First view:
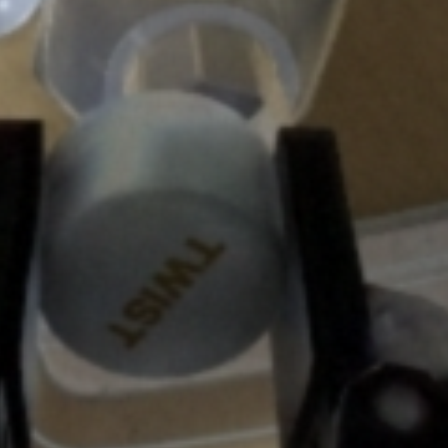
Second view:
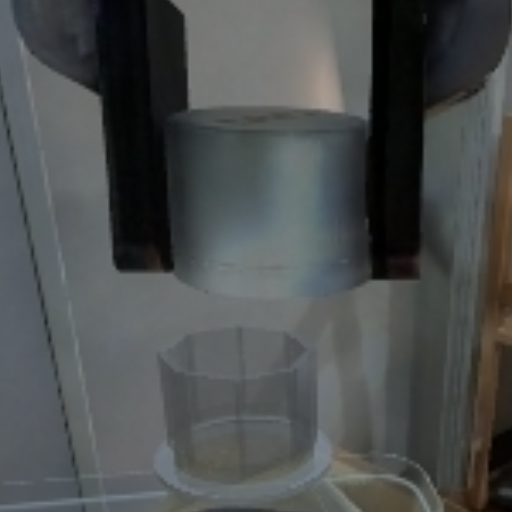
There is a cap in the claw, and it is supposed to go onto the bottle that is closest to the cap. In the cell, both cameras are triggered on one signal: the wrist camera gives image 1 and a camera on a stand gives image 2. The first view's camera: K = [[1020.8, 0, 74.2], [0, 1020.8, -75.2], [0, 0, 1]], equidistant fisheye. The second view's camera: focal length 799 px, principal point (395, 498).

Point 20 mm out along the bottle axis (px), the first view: (215, 231)
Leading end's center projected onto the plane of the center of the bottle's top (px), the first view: (157, 138)
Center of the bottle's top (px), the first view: (207, 153)
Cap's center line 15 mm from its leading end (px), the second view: (273, 166)
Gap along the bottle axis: 15.0 mm
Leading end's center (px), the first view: (158, 194)

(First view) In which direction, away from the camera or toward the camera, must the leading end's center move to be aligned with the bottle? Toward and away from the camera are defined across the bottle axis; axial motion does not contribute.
Away

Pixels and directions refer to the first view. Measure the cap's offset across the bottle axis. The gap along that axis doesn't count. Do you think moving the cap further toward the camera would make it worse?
Yes
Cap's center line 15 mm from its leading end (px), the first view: (159, 260)
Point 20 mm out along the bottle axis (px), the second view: (229, 229)
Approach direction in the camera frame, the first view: [0.06, -0.31, 0.95]
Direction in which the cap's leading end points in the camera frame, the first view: [0.06, -0.30, 0.95]

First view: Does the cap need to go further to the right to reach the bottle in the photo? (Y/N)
Y

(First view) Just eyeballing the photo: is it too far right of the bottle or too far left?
It's too far left.
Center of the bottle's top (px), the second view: (238, 349)
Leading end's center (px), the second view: (277, 267)
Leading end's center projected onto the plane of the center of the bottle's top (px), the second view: (280, 356)

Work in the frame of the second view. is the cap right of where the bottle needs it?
yes

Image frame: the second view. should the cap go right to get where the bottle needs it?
no
